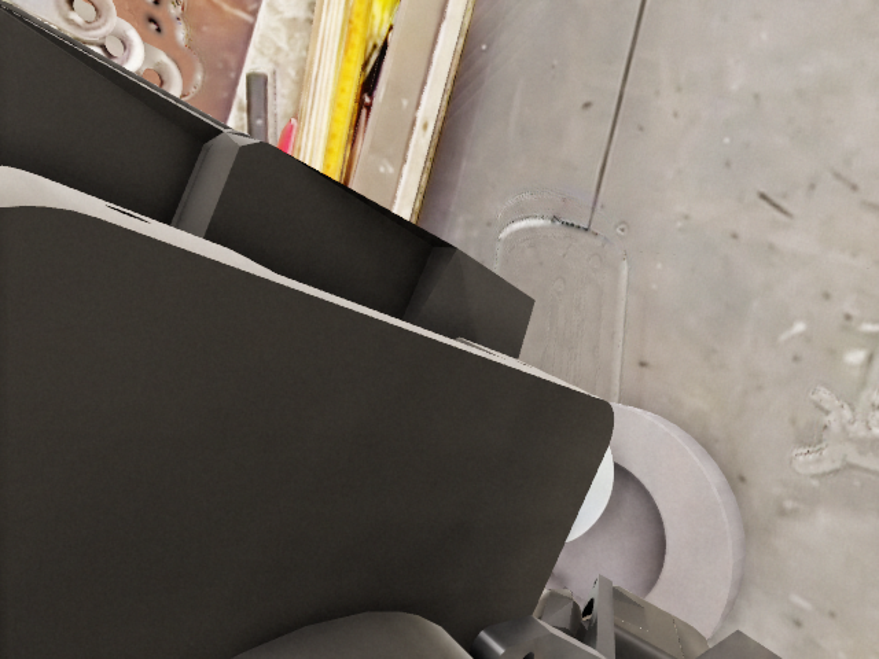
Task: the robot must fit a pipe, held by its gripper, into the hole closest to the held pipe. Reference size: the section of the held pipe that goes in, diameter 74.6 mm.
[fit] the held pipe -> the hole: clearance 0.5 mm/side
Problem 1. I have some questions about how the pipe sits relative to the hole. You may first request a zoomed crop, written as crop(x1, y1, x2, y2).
crop(379, 159, 879, 659)
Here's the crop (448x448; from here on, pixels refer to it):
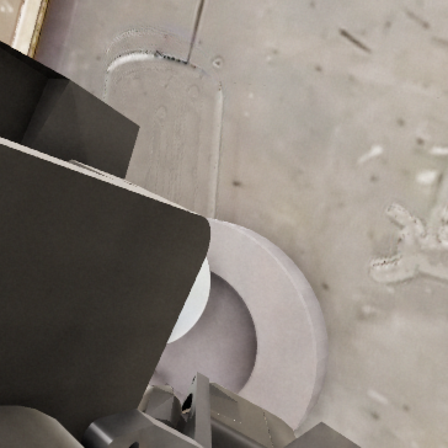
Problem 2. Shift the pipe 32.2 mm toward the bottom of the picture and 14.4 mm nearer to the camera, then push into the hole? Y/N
No. Tilt the pipe's rear end 2° toward the bottom of the picture and 2° further from the camera, pivoting on its leading end. Then make that move, and push it straight in.
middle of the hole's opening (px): [186, 333]
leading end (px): [146, 277]
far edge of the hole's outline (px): [126, 338]
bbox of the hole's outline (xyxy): [126, 264, 257, 408]
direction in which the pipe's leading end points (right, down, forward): [0.58, 0.23, 0.78]
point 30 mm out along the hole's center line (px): [162, 339]
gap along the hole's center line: 8.5 mm
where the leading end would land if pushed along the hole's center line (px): [153, 277]
